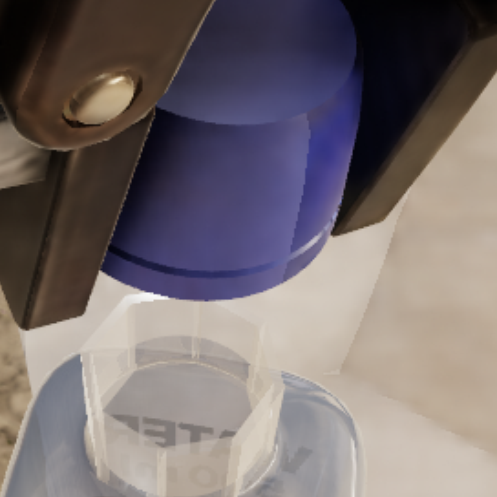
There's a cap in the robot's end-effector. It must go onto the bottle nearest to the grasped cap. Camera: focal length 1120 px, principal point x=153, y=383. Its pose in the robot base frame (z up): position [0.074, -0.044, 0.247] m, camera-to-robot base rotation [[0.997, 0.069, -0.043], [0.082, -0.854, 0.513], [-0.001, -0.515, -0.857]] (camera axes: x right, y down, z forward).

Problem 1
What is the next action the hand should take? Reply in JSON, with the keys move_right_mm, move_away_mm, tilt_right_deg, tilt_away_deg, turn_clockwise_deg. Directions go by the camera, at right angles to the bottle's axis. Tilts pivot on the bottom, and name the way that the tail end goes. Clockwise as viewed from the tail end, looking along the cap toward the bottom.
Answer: {"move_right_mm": -0.1, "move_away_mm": -4.7, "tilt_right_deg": -6, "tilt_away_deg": -2, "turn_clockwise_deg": 0}

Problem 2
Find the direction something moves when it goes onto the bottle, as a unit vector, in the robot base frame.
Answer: [0.00, 0.00, -1.00]

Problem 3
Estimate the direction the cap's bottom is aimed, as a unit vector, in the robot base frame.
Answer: [-0.11, -0.03, -0.99]

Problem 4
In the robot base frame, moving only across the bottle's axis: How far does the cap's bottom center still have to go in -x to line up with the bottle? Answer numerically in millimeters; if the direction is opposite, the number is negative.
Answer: 0.0

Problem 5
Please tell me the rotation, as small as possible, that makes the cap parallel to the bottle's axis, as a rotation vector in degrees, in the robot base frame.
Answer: [2, -6, 0]

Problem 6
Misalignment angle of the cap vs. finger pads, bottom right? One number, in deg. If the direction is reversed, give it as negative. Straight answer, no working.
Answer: 0

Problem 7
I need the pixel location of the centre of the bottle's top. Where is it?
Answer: x=180, y=367

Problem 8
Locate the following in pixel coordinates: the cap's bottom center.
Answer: x=188, y=187

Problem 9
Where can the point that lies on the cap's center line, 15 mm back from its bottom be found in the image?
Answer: x=209, y=79

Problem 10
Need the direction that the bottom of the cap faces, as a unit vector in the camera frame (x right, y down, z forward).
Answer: [-0.11, 0.53, 0.84]

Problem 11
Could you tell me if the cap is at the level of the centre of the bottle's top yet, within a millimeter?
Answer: no

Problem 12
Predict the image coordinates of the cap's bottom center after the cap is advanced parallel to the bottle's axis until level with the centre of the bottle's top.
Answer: x=182, y=336
